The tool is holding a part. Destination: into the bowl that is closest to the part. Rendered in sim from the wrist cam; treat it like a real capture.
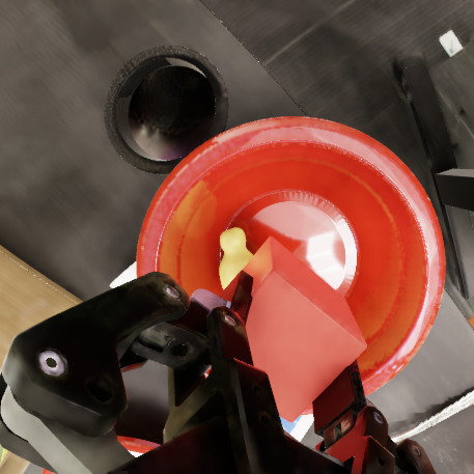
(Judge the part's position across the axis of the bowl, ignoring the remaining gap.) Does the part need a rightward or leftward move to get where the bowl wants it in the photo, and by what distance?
Rightward, 8.5 mm

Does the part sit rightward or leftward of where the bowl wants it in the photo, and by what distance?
Leftward, 8.5 mm

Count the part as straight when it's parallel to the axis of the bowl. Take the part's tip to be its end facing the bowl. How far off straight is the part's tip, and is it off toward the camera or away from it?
4°, toward the camera

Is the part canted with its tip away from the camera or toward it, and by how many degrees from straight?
Tip toward the camera, 4°

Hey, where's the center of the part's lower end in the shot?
[278, 303]

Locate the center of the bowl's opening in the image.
[292, 284]

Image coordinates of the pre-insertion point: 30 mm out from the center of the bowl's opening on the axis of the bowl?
[296, 303]

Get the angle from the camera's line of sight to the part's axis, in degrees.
24°

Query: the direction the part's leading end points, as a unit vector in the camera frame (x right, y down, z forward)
[-0.07, -0.32, 0.95]

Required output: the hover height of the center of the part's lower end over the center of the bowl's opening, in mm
26.3 mm

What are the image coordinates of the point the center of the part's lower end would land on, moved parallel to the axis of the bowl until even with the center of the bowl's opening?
[277, 287]
